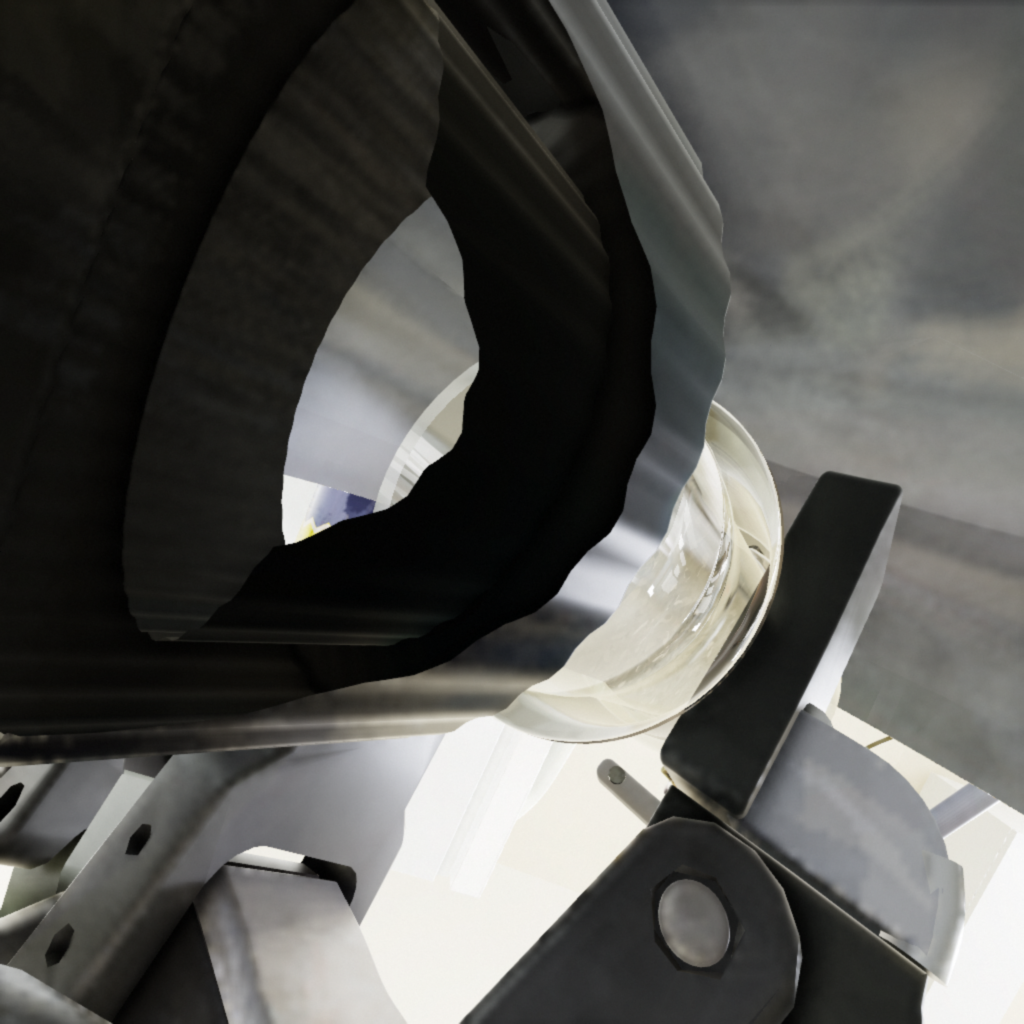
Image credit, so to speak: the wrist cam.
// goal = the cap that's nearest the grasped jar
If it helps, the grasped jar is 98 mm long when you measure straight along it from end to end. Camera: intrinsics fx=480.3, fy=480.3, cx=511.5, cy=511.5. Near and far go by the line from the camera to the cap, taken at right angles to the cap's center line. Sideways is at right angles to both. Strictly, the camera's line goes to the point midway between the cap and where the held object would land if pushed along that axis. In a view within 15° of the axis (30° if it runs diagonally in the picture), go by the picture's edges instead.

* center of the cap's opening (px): (415, 406)
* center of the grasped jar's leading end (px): (498, 479)
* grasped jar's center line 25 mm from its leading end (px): (609, 568)
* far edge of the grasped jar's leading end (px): (405, 435)
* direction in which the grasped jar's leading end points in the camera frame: [-0.55, -0.40, -0.74]
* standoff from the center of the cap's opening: 10.5 mm
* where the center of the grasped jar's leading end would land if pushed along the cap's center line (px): (402, 441)

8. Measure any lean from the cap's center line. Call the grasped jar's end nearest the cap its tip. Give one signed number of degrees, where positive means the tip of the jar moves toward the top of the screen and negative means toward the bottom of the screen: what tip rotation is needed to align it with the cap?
-11.7

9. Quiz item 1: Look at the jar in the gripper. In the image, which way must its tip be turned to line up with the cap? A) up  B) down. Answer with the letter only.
B

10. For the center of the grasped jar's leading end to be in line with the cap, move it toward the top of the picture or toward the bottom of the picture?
up

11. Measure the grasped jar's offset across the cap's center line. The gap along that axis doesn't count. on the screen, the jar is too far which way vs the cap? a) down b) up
a

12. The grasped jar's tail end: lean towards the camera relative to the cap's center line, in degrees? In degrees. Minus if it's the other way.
-0.3

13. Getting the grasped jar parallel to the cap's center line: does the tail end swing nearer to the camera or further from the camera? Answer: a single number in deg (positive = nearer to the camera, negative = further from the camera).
0.3
